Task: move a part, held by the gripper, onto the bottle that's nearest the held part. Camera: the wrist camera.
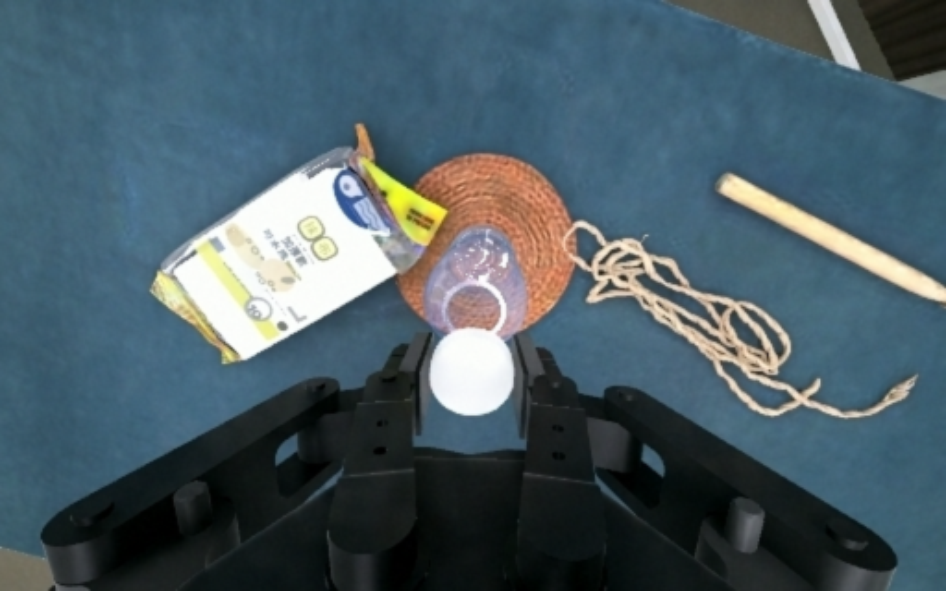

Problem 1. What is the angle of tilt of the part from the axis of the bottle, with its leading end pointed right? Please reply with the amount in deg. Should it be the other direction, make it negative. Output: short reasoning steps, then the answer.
Leading end at [472, 365]
10 mm back along its center line: [471, 377]
If it were straight, that would be at [471, 377]
The difference has a component of 0.8 px right
At about 2.77 px/mm, that's 0.8 / 2.77 = 0.3 mm
Its back end leans asin(0.3 / 10) = 2° that way, so its leading end points left
Answer: -2

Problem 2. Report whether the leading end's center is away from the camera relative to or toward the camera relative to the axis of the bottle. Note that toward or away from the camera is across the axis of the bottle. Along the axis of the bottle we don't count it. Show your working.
Leading end at [472, 365], bottle at [473, 311]
Gap along the axis ≈ 38.3 mm
Pushed straight on, it lands at [475, 331]
Its miss has a component of 19.6 px away from the camera
Scale that way ≈ 2.0 px/mm
Offset = 19.6 / 2.0 = 9.8 mm
Answer: away

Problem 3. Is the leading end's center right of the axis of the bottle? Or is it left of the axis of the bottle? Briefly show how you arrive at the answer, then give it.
Leading end at [472, 365], bottle at [473, 311]
Gap along the axis ≈ 38.3 mm
Pushed straight on, it lands at [475, 331]
Its miss has a component of 3.6 px right
Scale that way ≈ 2.11 px/mm
Offset = 3.6 / 2.11 = 1.7 mm
Answer: right
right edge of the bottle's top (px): [506, 315]
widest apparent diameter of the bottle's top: 66 px
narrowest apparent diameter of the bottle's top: 62 px
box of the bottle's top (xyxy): [441, 279, 506, 342]
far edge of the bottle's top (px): [470, 342]
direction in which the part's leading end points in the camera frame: [0.01, -0.26, 0.97]
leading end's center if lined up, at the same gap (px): [470, 341]
